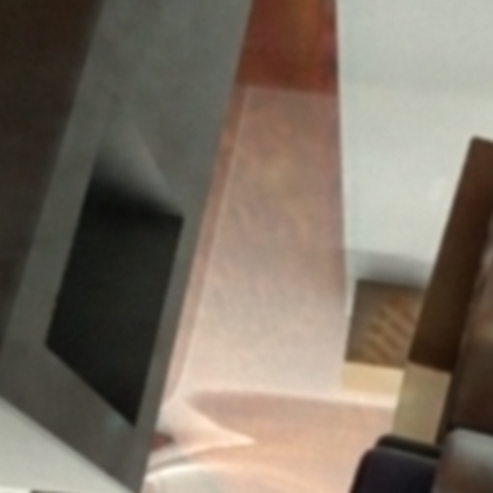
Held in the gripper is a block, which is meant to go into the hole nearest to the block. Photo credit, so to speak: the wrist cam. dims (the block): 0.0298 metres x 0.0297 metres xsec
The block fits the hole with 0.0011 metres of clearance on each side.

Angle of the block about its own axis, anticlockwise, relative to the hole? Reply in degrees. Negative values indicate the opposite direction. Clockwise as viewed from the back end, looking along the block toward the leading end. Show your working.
Across its leading end, its midline runs from [395, 408] to [456, 199]
Matched to the hole, that would run from [395, 411] to [457, 195]
So it's rolled about 4° clockwise
Final answer: -4
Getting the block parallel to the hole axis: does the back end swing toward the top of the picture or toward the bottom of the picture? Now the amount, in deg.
Up, 10°
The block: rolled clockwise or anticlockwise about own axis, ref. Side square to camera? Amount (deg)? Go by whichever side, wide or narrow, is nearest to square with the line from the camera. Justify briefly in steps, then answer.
Across its leading end, its midline runs from [395, 408] to [456, 199]
Square to the camera, that would run from [395, 415] to [460, 181]
So it's rolled about 26° clockwise
Final answer: Clockwise, 26°
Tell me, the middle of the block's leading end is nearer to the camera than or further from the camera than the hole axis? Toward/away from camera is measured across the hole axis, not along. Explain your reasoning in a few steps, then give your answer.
Leading end at [427, 298], hole at [125, 270]
Gap along the axis ≈ 37.9 mm
Pushed straight in, it lands at [130, 271]
Its miss has a component of 5.0 px further from the camera
Scale that way ≈ 2.96 px/mm
Offset = 5.0 / 2.96 = 1.7 mm
Final answer: Further
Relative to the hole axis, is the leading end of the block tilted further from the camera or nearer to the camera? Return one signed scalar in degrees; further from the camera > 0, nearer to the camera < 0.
-3
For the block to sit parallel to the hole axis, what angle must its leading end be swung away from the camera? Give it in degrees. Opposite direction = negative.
3
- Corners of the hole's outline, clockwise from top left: [114, 88], [184, 216], [135, 429], [43, 344]
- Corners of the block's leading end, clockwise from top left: [472, 133], [443, 253], [387, 446], [406, 360]
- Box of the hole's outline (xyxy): [43, 88, 184, 429]
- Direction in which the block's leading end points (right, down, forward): [-0.96, -0.27, 0.04]
